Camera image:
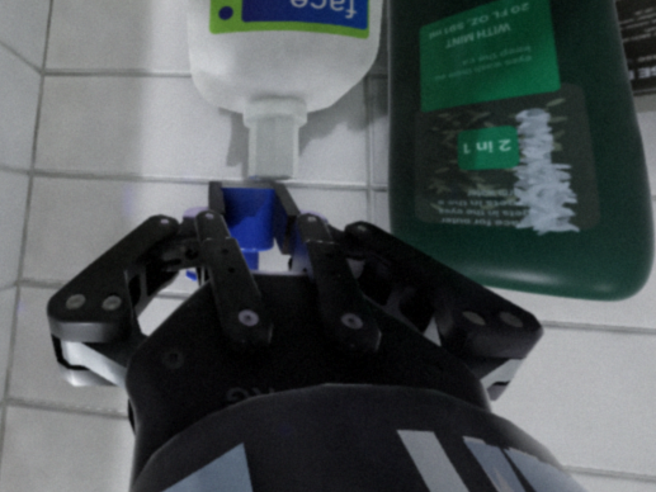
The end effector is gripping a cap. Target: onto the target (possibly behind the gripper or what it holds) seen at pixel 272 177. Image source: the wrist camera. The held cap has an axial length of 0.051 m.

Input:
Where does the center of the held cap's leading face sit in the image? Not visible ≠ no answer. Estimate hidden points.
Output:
[246, 188]

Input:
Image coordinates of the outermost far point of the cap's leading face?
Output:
[247, 188]

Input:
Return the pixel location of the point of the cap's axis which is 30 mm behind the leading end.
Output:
[245, 244]

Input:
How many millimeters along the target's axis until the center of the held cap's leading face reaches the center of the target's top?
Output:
5.4 mm

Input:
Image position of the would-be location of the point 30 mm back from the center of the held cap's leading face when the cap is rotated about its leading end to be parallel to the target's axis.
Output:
[245, 245]

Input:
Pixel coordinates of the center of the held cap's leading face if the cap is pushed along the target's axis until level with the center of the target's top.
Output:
[247, 178]

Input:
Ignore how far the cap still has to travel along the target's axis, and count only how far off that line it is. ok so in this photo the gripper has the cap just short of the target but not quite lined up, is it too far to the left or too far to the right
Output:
too far to the left

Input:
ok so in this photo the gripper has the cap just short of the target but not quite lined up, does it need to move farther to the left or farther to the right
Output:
farther to the right

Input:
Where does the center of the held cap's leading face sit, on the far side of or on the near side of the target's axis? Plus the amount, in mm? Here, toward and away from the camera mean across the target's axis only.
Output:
Can't tell exactly from this view: probably between 3.0 mm to the near side and 18.0 mm to the far side. I'd look again from closer, or from another side.

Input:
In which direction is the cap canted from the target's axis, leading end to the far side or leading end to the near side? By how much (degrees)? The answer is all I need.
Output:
near side, 5°

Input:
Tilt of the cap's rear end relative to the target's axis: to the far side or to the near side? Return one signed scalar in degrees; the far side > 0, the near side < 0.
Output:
5

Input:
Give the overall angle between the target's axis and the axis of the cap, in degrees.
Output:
5°

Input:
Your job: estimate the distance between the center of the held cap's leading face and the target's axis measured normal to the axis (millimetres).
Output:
13.8 mm
